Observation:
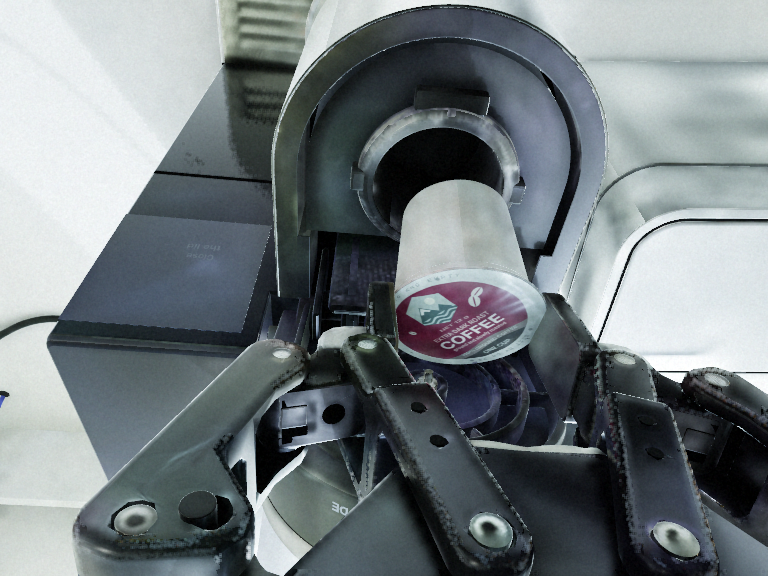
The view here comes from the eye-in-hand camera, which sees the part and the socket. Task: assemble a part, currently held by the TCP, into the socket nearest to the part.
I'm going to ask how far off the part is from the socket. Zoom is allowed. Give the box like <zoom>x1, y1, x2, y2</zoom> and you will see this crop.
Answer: <zoom>300, 20, 670, 390</zoom>
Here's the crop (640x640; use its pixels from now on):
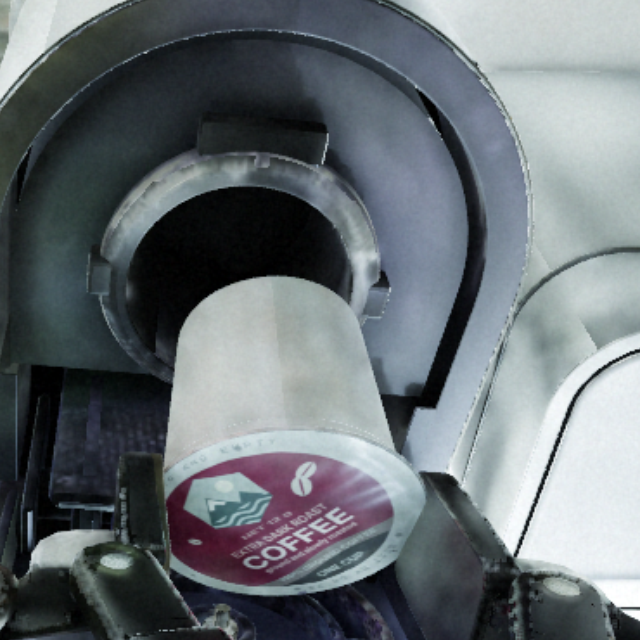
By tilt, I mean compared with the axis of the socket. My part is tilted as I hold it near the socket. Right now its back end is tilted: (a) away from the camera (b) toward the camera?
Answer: a
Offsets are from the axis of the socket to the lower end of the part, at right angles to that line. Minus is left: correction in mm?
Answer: -5 mm
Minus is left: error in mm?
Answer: 5 mm
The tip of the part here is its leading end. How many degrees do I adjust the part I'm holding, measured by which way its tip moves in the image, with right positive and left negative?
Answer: -2°
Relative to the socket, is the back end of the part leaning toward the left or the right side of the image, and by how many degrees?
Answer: Toward the left side, 2 degrees
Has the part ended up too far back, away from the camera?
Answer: Yes
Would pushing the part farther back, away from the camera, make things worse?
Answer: Yes
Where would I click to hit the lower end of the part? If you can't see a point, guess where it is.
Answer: (268, 344)
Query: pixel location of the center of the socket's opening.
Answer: (238, 293)
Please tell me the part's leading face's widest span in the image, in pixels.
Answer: 183 px
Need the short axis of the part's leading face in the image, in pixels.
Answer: 131 px
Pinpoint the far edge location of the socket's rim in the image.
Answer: (251, 383)
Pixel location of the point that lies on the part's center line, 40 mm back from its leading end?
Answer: (280, 501)
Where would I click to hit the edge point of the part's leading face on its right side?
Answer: (360, 334)
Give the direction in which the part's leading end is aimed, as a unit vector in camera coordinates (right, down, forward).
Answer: [0.03, -0.78, 0.63]
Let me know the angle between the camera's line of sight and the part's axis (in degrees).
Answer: 44°
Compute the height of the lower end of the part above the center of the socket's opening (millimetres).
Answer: 6 mm
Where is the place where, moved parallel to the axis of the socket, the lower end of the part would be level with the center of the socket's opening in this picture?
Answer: (265, 328)
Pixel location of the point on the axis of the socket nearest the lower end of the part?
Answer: (240, 308)
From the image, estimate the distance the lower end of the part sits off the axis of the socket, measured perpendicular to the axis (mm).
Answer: 11 mm
